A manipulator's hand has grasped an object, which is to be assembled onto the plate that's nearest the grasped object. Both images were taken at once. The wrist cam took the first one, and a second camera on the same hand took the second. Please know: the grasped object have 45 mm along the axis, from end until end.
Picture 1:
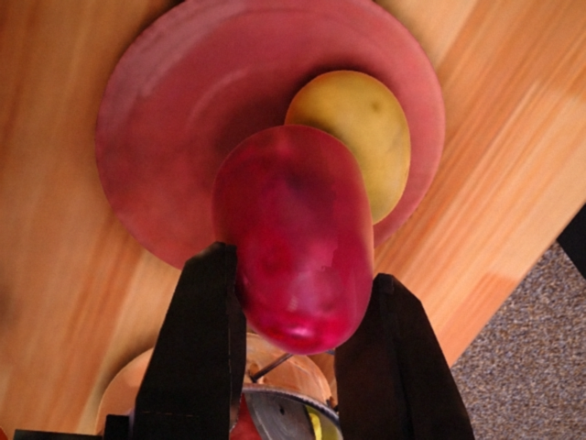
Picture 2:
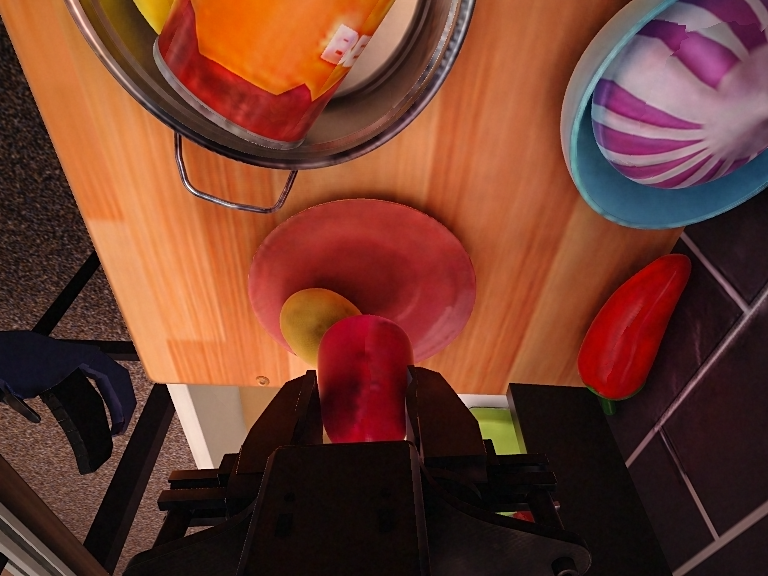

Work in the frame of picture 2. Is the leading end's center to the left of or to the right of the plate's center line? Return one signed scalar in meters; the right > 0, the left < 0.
0.0027
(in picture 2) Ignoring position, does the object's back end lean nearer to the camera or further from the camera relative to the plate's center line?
Nearer
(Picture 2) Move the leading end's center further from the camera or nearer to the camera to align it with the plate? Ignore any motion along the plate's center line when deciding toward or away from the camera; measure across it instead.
Nearer
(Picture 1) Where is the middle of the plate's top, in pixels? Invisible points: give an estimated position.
(274, 152)
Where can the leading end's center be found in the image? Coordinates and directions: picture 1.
(284, 195)
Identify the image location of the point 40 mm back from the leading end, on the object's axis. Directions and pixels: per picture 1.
(304, 315)
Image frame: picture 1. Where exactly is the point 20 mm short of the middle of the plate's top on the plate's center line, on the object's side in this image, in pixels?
(283, 192)
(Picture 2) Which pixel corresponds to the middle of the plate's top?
(362, 295)
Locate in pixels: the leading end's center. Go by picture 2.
(367, 351)
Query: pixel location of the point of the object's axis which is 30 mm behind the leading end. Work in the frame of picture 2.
(368, 415)
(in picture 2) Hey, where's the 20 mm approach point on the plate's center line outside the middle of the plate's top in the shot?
(361, 329)
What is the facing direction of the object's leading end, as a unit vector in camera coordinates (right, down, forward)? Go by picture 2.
[-0.03, -0.63, 0.77]
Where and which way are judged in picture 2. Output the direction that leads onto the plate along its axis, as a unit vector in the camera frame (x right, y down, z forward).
[-0.01, -0.65, 0.76]
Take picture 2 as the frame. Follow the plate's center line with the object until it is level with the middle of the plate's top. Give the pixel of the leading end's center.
(368, 302)
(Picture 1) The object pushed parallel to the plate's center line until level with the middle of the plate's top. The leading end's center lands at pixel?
(270, 137)
